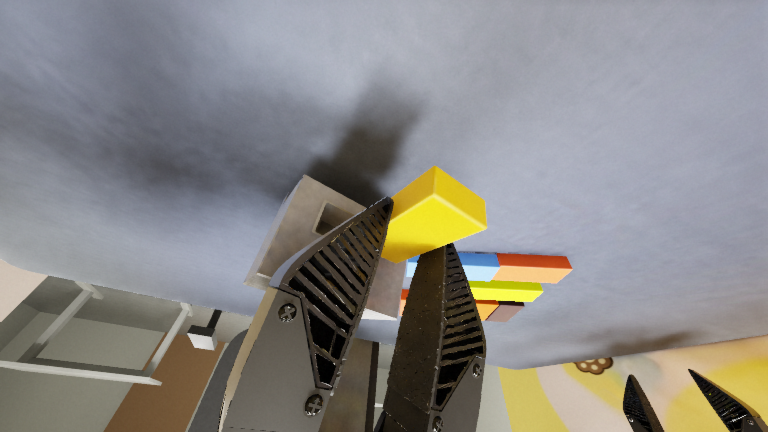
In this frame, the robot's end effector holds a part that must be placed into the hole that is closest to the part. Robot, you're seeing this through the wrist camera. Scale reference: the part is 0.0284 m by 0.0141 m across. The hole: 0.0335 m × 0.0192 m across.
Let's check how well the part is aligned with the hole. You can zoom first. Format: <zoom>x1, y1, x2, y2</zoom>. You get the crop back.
<zoom>240, 160, 510, 430</zoom>
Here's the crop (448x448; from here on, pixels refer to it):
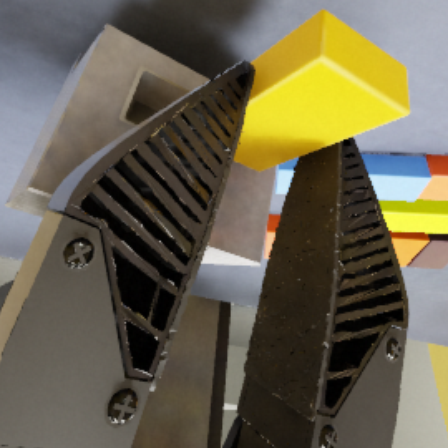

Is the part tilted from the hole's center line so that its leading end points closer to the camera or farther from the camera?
closer

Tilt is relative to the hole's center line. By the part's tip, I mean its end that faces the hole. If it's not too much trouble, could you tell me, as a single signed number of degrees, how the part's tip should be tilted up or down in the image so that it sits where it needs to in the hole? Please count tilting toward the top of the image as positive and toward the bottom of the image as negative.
+4°

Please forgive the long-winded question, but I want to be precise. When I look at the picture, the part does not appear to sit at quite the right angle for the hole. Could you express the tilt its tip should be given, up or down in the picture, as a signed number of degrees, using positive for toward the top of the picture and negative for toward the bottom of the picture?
+4°

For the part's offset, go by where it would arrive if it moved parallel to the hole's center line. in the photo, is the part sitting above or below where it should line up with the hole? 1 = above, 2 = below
2

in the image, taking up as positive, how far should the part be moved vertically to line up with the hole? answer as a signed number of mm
+15 mm

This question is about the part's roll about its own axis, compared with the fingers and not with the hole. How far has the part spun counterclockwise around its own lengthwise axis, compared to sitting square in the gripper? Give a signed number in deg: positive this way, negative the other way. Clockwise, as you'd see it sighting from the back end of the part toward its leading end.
1

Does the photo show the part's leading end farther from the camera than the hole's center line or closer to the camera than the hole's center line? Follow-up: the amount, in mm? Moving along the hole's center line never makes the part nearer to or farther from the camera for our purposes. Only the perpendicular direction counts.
farther, 5 mm
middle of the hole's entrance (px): (178, 114)
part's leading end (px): (228, 138)
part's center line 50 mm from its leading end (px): (343, 75)
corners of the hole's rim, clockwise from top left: (143, 69), (223, 110), (211, 157), (124, 118)
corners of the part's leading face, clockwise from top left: (196, 101), (265, 135), (259, 173), (185, 140)
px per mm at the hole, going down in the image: 2.9
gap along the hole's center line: 13 mm
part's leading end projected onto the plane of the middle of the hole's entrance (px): (207, 146)
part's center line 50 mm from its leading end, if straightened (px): (347, 90)
